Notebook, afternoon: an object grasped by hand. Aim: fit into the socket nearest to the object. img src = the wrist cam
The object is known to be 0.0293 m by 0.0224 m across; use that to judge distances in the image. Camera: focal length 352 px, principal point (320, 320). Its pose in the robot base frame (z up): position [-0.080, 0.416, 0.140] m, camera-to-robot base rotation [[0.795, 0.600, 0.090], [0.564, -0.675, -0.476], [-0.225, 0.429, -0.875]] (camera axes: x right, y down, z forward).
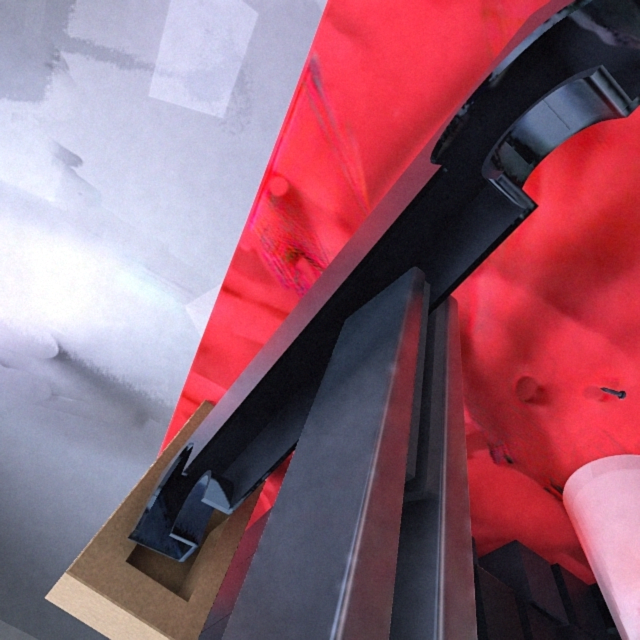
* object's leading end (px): (171, 514)
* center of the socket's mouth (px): (183, 536)
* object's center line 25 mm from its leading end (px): (201, 480)
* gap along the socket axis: 6.5 mm
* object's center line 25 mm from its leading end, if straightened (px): (197, 488)

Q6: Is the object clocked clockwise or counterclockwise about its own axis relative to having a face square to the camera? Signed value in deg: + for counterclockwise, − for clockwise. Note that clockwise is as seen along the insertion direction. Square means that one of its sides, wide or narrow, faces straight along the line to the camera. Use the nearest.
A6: 18

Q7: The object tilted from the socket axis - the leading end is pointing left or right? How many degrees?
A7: left, 1 degree

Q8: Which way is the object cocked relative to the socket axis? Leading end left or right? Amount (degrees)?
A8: left, 1 degree

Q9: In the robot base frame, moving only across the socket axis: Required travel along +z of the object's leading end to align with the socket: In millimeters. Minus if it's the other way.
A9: 0.9

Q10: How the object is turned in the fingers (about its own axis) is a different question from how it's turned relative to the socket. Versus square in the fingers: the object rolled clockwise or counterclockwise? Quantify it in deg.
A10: clockwise, 1 degree

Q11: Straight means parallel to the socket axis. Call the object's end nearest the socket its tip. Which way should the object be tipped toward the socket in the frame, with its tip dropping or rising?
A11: rising

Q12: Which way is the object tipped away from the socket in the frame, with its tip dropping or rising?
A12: dropping

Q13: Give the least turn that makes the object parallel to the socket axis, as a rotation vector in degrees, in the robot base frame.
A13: [8, 0, -1]

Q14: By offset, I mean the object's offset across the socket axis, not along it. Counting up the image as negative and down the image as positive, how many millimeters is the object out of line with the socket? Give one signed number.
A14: -3.7 mm

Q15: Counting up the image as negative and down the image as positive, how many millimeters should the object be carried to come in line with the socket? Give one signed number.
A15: +3.7 mm

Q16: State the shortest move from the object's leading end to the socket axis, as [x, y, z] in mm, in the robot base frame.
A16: [10.1, -0.4, 0.9]

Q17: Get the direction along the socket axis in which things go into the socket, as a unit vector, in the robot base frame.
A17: [-0.04, -1.00, 0.00]

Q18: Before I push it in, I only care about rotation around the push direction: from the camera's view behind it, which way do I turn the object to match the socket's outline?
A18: Clockwise
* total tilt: 8 degrees
